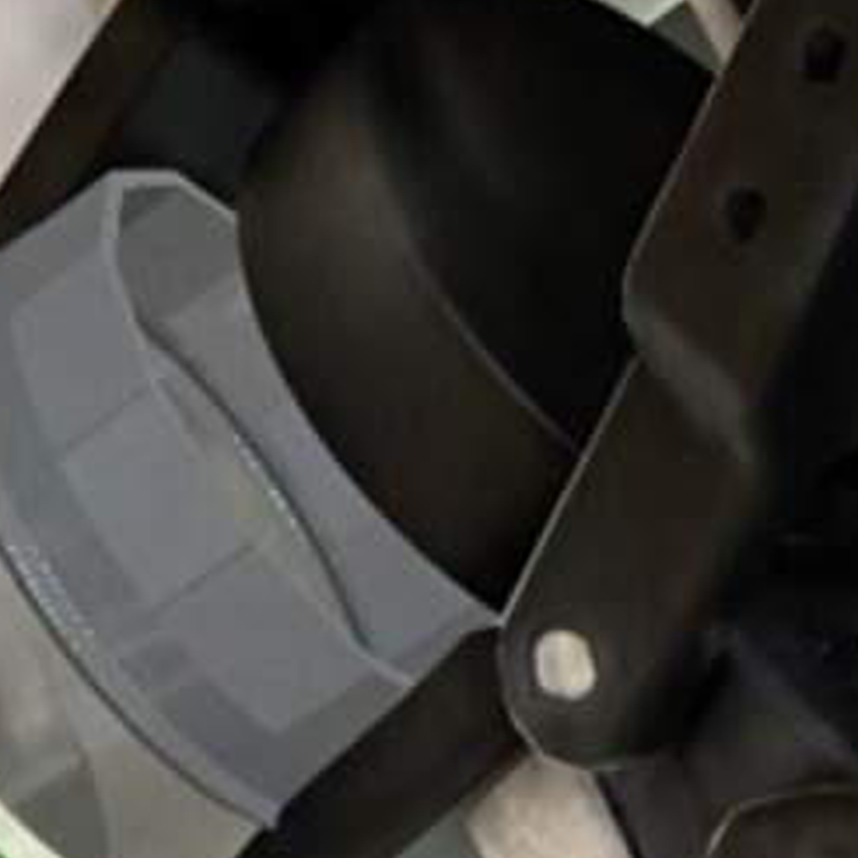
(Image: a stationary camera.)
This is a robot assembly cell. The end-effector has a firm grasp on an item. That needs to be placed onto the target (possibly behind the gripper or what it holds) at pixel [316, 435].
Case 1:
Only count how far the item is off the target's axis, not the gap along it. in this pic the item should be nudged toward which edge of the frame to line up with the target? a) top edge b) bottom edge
a

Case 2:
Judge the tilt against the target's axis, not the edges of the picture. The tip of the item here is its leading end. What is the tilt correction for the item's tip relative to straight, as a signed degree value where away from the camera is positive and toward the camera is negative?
-17.7°

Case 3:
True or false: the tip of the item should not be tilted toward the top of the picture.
False

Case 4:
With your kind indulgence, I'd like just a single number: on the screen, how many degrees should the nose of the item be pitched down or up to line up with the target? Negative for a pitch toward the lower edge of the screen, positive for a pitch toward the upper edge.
+7.5°

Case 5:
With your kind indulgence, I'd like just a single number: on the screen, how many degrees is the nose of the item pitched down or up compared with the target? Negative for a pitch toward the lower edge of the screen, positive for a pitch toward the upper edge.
-7.5°

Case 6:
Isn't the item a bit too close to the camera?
No
